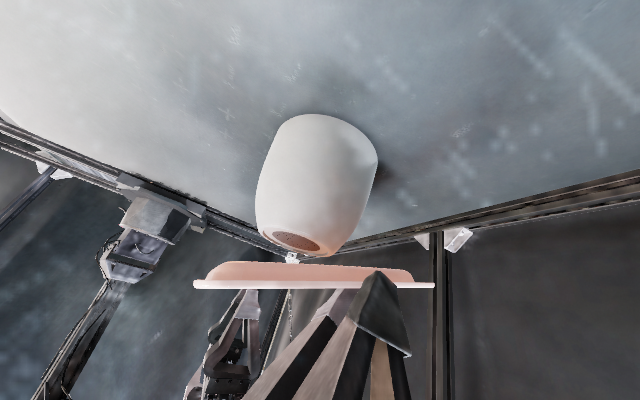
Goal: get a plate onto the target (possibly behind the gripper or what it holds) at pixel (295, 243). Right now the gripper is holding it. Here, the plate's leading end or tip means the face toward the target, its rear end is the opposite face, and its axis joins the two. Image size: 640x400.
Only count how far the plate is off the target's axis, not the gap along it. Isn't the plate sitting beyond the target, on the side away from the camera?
Yes
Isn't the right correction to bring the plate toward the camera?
Yes
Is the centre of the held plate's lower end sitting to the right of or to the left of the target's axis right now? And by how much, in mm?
1 mm right
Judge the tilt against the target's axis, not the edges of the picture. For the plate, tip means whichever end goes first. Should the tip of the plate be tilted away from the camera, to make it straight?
Yes
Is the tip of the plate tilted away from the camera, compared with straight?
No
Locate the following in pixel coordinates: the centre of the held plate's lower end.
[287, 271]
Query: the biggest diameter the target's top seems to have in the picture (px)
79
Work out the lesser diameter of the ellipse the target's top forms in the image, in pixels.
20
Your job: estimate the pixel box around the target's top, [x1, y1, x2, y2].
[257, 226, 333, 257]
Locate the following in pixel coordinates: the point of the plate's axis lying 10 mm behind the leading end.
[286, 282]
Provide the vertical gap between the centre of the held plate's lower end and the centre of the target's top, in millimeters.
24
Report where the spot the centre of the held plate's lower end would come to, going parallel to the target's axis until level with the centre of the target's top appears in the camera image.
[295, 247]
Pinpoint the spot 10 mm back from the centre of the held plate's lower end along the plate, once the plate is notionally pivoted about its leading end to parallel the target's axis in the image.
[283, 281]
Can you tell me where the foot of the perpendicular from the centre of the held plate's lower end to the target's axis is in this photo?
[286, 269]
